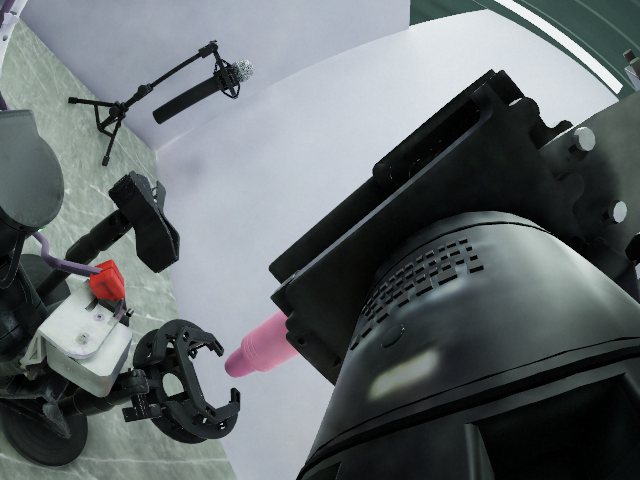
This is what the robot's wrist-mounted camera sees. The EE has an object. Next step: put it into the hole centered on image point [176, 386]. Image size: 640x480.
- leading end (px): (232, 368)
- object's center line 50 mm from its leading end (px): (270, 345)
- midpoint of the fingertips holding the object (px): (387, 256)
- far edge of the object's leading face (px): (238, 365)
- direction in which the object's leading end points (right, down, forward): [-0.72, 0.60, 0.35]
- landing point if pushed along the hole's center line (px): (182, 386)
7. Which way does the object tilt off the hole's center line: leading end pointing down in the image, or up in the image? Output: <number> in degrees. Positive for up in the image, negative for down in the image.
-6
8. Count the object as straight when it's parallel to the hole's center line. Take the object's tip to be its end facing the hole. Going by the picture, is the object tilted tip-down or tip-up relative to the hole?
tip-down
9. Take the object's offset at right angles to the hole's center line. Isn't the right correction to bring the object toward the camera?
Yes
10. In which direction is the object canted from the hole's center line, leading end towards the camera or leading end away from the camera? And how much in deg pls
away, 21°
